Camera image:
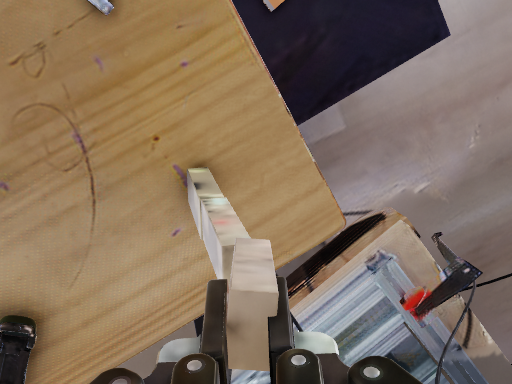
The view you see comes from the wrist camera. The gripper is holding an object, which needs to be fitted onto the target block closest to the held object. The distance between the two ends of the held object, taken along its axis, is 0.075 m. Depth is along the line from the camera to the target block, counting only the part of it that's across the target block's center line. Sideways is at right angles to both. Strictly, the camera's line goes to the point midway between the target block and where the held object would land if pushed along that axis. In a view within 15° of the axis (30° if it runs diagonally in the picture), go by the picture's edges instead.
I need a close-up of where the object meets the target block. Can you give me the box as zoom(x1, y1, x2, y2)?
zoom(140, 140, 380, 380)
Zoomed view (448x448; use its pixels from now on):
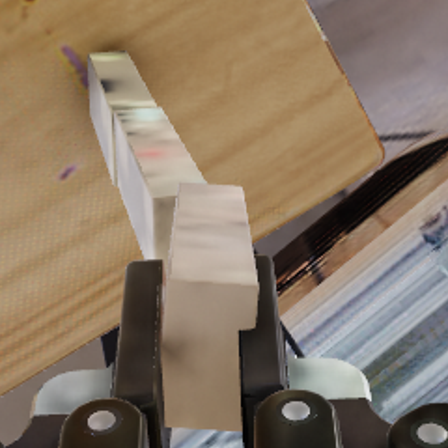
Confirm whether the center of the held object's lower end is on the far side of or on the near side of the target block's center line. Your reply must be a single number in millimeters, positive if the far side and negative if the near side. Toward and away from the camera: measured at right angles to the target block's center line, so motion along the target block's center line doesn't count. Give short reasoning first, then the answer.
Leading end at [206, 235], target block at [183, 242]
Gap along the axis ≈ 10.3 mm
Pushed straight on, it lands at [198, 218]
Its miss has a component of 15.5 px to the near side
Scale that way ≈ 3.71 px/mm
Offset = 15.5 / 3.71 = 4.2 mm
Final answer: -4.2
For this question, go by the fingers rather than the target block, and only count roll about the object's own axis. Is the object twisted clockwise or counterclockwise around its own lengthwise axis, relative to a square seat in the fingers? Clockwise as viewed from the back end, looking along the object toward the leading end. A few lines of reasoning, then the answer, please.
Across its leading end, its midline runs from [174, 233] to [238, 238]
Square in the fingers, that would run from [174, 237] to [238, 234]
So it's rolled about 7° clockwise
Final answer: clockwise
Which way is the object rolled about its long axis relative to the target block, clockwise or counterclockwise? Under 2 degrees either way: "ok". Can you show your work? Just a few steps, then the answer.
Across its leading end, its midline runs from [174, 233] to [238, 238]
Matched to the target block, that would run from [174, 237] to [238, 234]
So it's rolled about 7° clockwise
Final answer: clockwise
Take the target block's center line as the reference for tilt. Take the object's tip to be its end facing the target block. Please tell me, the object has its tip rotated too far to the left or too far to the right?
Too far to the right.
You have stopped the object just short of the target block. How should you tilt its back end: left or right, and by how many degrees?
Right, 6°
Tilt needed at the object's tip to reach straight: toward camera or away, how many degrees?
Toward, 13°
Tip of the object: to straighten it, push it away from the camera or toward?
Toward
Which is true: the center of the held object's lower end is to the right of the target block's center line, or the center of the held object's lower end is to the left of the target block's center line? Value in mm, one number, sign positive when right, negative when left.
5.5
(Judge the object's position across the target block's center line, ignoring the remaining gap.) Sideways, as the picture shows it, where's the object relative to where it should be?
Too far right
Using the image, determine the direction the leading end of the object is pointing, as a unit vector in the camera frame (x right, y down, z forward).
[-0.02, -0.12, 0.99]
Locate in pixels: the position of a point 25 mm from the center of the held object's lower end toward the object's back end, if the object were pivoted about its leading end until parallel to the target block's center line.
[230, 284]
